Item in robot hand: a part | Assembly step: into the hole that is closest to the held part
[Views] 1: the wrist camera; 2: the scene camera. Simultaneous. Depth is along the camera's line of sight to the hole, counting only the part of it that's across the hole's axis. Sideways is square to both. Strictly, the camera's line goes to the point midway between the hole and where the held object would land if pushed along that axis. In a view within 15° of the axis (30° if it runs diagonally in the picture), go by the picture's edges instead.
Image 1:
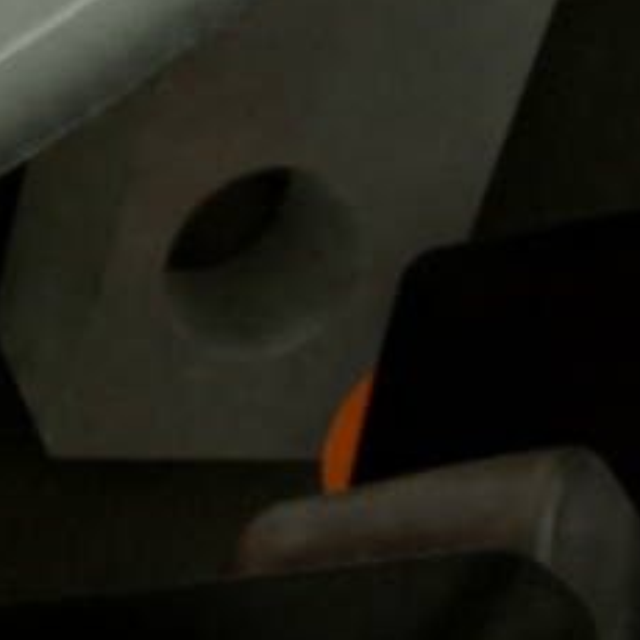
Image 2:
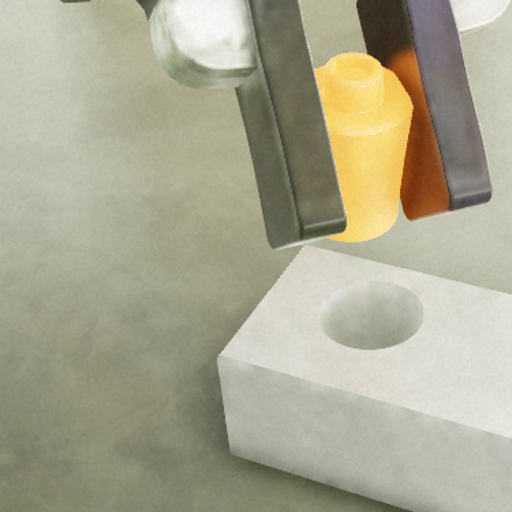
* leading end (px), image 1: (414, 439)
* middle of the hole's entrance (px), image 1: (267, 266)
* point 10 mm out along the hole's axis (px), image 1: (315, 324)
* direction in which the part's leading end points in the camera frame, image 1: [-0.55, -0.39, 0.74]
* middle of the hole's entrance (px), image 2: (371, 314)
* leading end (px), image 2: (350, 209)
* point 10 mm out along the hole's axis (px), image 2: (369, 269)
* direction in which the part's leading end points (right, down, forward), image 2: [-0.01, 0.74, 0.67]
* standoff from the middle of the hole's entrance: 24 mm
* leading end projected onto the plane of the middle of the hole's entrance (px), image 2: (356, 320)
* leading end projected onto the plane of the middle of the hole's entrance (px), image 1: (288, 286)

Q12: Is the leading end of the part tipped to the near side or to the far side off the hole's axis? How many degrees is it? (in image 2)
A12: far side, 6°

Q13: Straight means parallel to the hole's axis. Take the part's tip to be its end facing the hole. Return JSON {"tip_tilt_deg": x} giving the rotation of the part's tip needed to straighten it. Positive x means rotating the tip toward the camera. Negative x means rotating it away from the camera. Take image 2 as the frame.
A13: {"tip_tilt_deg": 6}

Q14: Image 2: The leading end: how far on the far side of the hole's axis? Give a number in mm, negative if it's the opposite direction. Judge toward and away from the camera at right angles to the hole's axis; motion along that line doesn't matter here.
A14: -2

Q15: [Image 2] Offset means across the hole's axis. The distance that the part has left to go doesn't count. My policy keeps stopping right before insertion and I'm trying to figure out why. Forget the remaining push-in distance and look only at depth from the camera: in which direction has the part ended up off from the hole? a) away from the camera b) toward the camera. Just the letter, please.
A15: b

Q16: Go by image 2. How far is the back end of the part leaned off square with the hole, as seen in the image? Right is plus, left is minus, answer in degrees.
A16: 4°

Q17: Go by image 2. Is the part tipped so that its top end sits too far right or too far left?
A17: right
